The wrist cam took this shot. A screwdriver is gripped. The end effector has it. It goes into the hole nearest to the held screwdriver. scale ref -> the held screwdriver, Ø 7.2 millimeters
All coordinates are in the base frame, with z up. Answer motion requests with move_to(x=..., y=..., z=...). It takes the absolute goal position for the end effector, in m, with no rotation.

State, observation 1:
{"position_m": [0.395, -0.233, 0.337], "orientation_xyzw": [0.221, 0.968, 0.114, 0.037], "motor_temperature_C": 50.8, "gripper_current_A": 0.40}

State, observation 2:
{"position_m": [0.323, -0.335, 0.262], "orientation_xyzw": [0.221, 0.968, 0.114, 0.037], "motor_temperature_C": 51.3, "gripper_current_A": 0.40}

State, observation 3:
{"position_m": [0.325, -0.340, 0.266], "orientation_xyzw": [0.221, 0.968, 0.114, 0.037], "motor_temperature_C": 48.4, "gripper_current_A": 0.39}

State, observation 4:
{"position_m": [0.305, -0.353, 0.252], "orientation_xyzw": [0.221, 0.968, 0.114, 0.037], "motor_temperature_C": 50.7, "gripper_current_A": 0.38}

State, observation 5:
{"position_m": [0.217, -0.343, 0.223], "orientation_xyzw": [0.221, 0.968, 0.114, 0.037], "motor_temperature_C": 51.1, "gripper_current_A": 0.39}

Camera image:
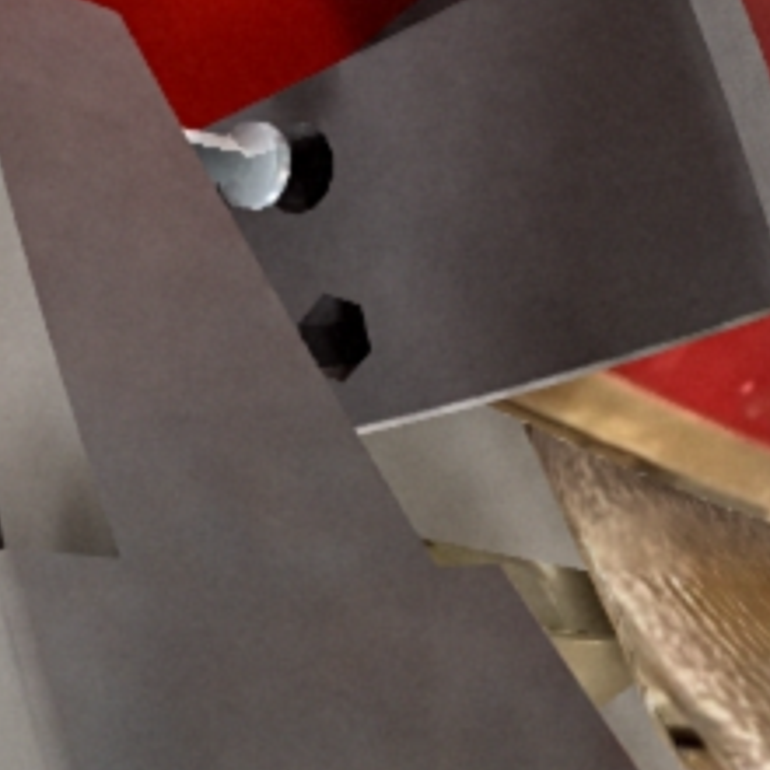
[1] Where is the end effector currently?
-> [0.217, -0.343, 0.223]

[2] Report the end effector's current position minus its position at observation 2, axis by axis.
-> [-0.106, -0.008, -0.039]
